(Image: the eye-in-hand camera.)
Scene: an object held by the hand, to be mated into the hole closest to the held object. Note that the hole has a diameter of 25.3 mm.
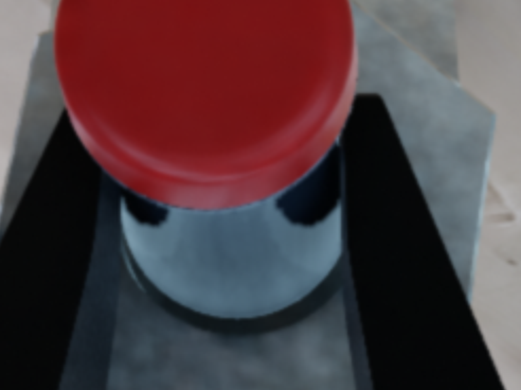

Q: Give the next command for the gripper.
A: It's lined up and straight, so push it straight in.

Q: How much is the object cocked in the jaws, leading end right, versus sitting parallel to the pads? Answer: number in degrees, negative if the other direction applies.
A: -1

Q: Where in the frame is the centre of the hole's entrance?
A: (240, 205)

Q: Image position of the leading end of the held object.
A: (236, 202)

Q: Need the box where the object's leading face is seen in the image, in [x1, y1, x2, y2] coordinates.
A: [122, 91, 351, 319]

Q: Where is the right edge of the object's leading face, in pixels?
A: (351, 202)

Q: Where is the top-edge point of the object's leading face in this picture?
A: (236, 91)

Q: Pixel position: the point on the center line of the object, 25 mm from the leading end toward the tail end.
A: (226, 153)

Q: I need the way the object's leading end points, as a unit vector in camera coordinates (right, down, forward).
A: [0.05, 0.29, 0.96]

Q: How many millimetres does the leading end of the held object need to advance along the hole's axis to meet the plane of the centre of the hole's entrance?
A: Unclear when looking along the axis: probably 0 to 9 mm. A side view would help.

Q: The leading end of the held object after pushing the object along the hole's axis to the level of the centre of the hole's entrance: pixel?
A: (237, 206)

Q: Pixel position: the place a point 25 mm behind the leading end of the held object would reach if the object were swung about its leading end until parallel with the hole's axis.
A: (232, 160)
